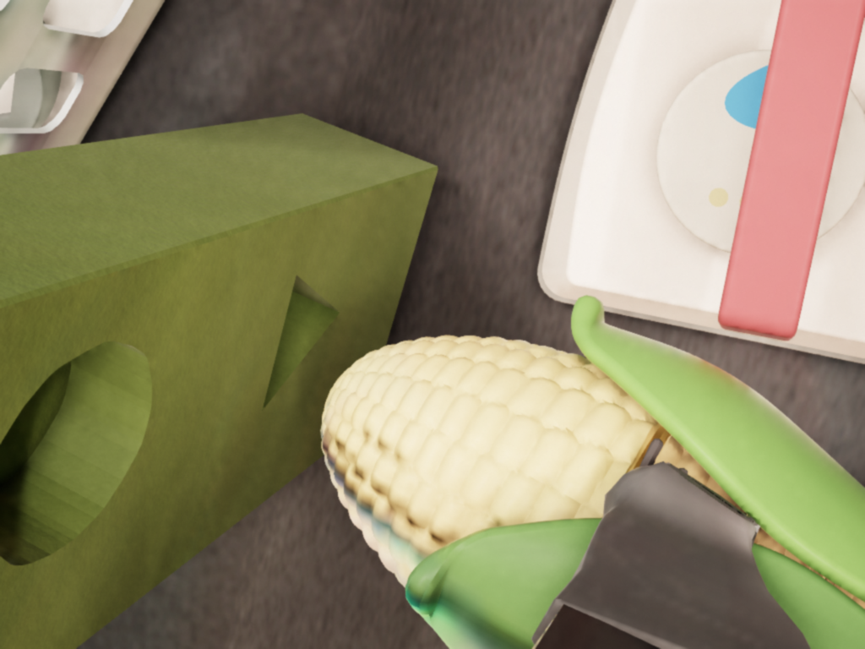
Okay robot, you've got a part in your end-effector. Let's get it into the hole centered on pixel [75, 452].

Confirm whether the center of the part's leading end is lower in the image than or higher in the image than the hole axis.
higher
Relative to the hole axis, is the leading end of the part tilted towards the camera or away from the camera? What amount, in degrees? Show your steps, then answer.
If it were straight, the part would be seen about 71° from end-on
It's seen about 68° from end-on
Its back end leans 71 - 68 = 3° towards the camera, so its leading end points away from the camera
Answer: away, 3°
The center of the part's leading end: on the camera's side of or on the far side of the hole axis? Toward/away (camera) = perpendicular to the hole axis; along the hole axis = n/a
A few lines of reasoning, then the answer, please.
Leading end at (335, 391), hole at (75, 452)
Gap along the axis ≈ 22.0 mm
Pushed straight in, it lands at (200, 328)
Its miss has a component of 49.8 px away from the camera
Scale that way ≈ 3.66 px/mm
Offset = 49.8 / 3.66 = 13.6 mm
Answer: far side
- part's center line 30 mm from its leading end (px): (531, 496)
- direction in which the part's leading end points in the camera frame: [-0.85, -0.42, 0.32]
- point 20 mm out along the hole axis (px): (208, 523)
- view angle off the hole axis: 61°
